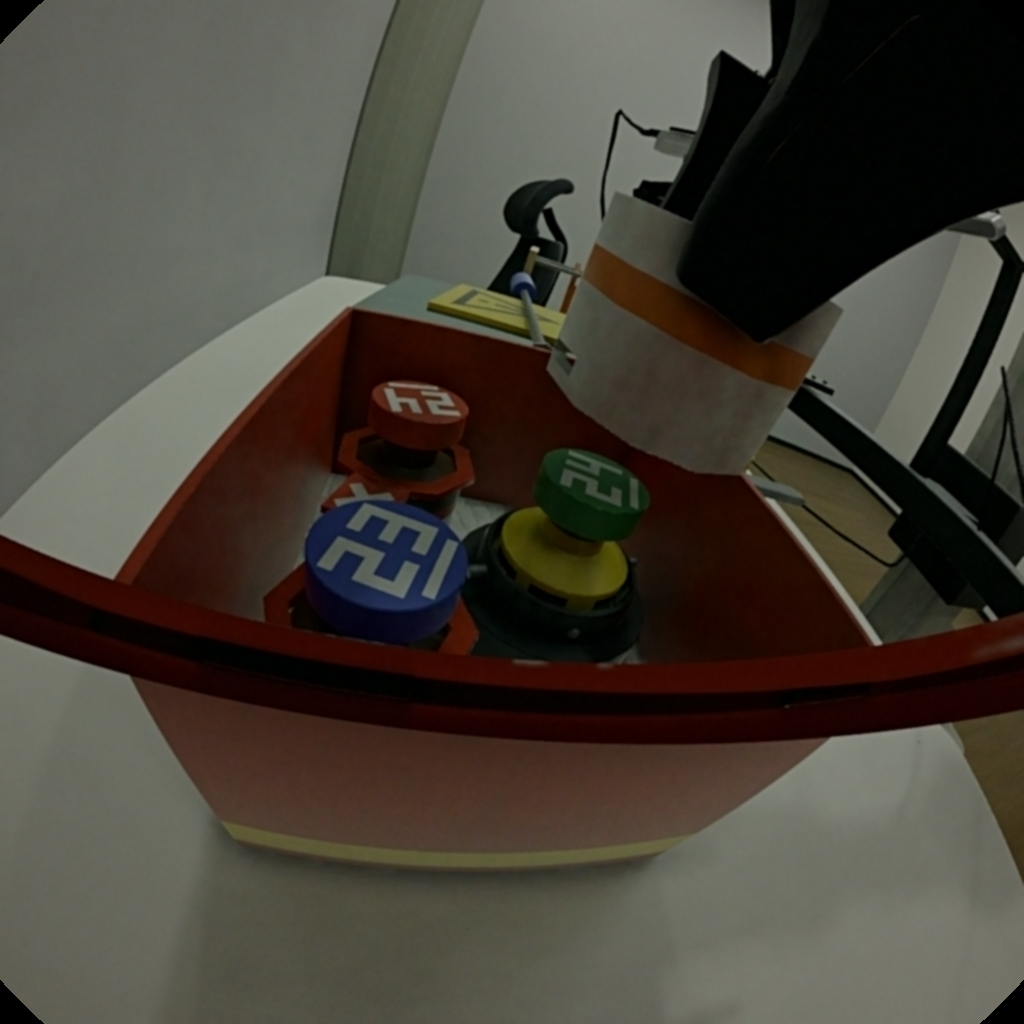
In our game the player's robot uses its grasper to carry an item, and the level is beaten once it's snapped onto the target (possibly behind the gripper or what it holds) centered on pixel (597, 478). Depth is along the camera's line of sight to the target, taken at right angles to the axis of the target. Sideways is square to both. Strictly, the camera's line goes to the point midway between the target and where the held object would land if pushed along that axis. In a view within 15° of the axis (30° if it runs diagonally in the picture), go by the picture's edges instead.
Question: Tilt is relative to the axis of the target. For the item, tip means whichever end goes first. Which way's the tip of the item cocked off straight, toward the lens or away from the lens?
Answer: Away

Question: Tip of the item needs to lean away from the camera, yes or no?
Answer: No

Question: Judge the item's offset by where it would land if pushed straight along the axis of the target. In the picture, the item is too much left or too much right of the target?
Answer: Too much right

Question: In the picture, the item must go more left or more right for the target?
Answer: More left

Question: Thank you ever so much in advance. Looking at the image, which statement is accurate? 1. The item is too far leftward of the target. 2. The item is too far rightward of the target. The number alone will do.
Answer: 2

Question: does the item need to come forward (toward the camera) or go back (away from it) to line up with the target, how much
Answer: forward, 7 mm

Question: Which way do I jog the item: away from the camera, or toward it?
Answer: toward

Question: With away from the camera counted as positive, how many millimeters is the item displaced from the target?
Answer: 7 mm

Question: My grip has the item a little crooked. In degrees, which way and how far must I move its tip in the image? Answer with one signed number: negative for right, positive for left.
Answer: -3.4°
